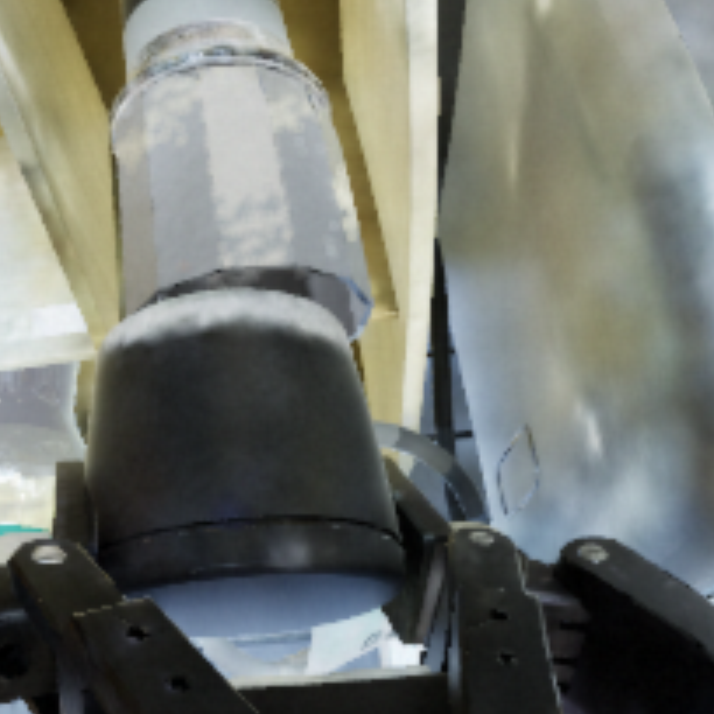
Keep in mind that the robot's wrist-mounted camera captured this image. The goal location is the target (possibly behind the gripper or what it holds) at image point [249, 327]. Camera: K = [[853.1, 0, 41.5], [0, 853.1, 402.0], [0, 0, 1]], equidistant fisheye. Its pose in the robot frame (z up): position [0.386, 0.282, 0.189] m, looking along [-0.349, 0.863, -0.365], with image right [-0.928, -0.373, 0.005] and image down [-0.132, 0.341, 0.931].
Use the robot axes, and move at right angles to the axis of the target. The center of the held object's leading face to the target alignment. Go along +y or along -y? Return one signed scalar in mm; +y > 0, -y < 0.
-6.3
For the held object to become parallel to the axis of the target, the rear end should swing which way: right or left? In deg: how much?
0 deg
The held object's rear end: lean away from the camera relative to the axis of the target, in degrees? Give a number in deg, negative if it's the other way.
-3
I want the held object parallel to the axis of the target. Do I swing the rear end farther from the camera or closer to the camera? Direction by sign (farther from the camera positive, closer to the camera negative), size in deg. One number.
3
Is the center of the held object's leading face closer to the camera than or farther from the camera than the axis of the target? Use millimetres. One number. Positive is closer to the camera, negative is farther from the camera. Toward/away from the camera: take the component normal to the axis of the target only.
-3.3
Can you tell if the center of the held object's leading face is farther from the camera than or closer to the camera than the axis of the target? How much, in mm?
3.3 mm farther
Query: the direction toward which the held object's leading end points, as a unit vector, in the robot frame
[-0.04, 0.04, -1.00]
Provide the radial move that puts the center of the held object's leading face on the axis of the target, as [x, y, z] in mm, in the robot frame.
[-2.9, -6.3, 0.0]
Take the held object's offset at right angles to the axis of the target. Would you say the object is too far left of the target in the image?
Yes
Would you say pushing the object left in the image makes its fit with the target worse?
Yes
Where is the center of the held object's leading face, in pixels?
(222, 353)
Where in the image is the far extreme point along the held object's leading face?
(228, 405)
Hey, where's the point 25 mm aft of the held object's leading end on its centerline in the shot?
(231, 472)
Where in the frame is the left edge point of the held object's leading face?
(98, 365)
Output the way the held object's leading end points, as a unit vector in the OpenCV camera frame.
[0.02, -0.91, 0.42]
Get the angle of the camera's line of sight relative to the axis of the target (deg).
64
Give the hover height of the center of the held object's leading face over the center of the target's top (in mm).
3.5
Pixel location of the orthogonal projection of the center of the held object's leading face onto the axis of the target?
(251, 343)
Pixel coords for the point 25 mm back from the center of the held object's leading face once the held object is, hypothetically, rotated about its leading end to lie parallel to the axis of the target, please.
(232, 474)
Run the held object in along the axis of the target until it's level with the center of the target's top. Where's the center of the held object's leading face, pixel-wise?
(220, 337)
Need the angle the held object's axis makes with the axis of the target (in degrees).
3
